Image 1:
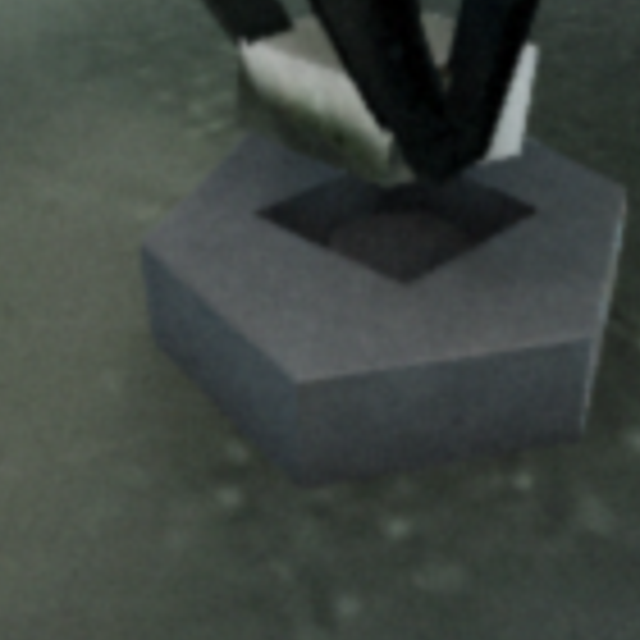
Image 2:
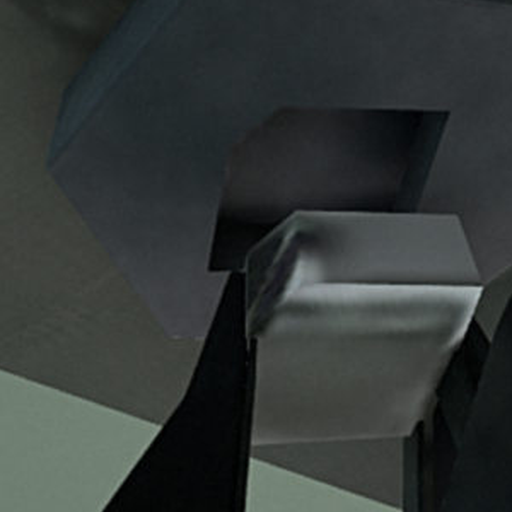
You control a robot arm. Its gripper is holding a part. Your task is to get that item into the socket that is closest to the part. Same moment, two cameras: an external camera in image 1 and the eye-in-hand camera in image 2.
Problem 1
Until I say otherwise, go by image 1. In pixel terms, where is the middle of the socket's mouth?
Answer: (398,211)
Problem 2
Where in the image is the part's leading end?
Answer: (379,139)
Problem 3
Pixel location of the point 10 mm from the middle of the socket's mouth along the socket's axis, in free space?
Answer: (398,167)
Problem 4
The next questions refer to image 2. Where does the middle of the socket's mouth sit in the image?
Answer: (320,196)
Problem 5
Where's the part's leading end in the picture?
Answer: (334,302)
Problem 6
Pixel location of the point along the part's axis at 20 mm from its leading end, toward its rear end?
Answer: (344,380)
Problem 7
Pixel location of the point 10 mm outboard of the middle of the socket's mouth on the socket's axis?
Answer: (324,234)
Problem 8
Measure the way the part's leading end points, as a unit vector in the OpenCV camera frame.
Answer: [-0.06, -0.53, 0.84]
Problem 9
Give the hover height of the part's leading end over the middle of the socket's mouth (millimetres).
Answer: 19.5 mm
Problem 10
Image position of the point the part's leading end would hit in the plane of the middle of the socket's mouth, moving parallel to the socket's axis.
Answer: (326,225)
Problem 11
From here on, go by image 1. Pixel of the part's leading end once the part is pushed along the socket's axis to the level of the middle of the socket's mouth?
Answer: (379,230)
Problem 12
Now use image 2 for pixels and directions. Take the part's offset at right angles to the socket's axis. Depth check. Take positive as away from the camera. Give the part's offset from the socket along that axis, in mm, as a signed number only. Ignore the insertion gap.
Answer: +7.0
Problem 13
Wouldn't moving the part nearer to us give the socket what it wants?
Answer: Yes
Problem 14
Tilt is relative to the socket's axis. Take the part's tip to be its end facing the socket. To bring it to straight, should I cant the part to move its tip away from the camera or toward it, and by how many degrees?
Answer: Tip toward the camera, 11°
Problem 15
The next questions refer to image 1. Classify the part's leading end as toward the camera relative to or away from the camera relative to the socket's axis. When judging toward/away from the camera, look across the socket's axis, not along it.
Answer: toward
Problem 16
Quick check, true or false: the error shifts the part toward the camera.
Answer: True
